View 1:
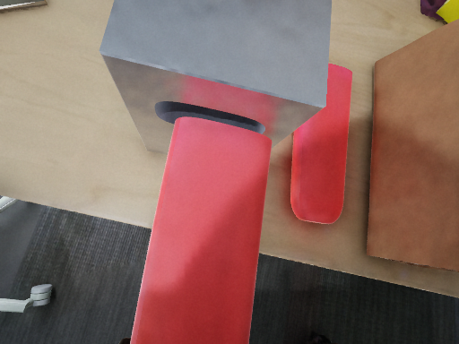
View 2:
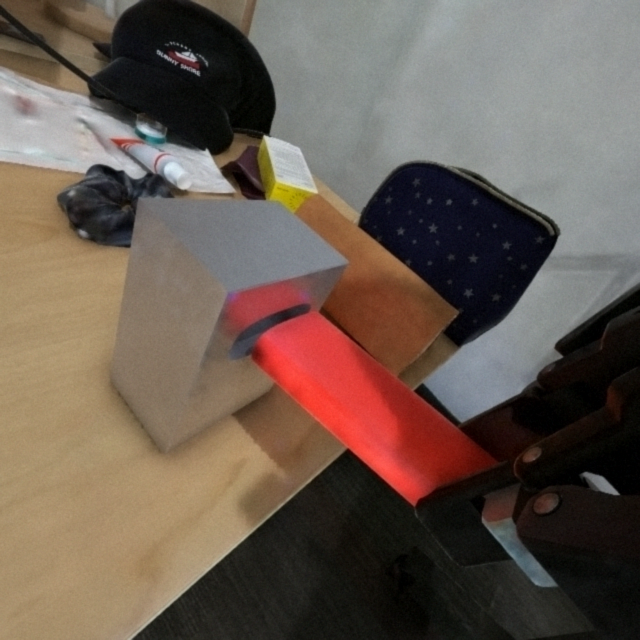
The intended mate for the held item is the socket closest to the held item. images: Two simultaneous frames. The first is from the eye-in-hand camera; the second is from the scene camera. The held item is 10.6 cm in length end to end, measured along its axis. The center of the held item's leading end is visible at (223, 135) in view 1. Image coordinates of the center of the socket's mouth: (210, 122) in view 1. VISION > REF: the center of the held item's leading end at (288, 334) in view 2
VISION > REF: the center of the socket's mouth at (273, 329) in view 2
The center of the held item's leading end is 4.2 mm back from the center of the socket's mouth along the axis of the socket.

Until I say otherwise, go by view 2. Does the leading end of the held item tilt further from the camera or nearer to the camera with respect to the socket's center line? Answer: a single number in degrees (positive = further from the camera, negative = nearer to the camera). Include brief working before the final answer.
If it were straight, the held item would be seen about 72° from end-on
It's seen about 66° from end-on
Its back end leans 72 - 66 = 6° nearer to the camera, so its leading end points further from the camera
Final answer: +6
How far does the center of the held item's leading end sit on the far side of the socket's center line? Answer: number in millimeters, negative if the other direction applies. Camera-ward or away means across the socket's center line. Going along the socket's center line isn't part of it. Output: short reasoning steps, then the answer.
View 2: leading end at (288, 334), socket at (273, 329)
View 1: leading end at (223, 135), socket at (210, 122)
Let g be the gap along the axis, d the offset away from view 2's camera, and s the offset to the right in view 2
s ≈ 3.0 mm
In view 2 it looks 6.1 mm out along the axis: 0.94 g + 0.35 d = 6.1
In view 1 it looks 6.5 mm across the axis (right is positive): 0.7 d + 0.71 s = 6.5
Solving: g = 4.2 mm, d = 6.2 mm
Final answer: +6.2
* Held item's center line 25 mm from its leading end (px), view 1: (215, 190)
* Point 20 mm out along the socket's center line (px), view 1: (203, 167)
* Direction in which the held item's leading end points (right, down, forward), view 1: [0.13, -0.93, 0.34]
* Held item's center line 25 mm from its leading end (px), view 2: (330, 370)
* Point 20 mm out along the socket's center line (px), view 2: (305, 362)
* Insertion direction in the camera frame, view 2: [-0.69, -0.67, 0.28]
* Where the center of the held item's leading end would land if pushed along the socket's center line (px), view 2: (282, 328)
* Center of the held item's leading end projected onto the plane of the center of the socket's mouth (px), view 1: (225, 126)
